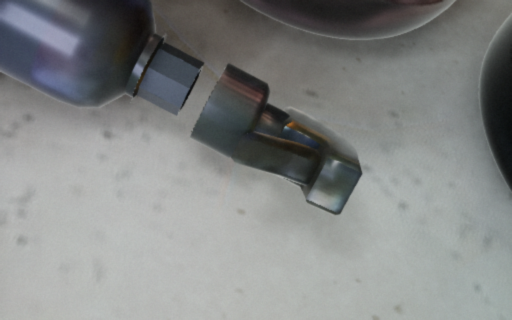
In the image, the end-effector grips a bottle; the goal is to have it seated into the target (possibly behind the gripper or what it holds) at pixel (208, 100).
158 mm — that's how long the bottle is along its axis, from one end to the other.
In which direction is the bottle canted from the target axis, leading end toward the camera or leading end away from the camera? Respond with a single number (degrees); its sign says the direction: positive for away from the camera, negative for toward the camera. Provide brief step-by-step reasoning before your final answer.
Leading end at [190, 89]
50 mm back along its center line: [62, 23]
If it were straight, that would be at [62, 21]
The difference has a component of 0.4 px away from the camera
At about 0.6 px/mm, that's 0.4 / 0.6 = 0.7 mm
Its back end leans asin(0.7 / 50) = 1° that way, so its leading end points toward the camera
So: -1
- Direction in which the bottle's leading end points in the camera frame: [0.89, 0.46, 0.05]
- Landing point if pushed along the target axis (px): [209, 99]
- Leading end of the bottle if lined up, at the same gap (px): [190, 90]
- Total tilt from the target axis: 1°
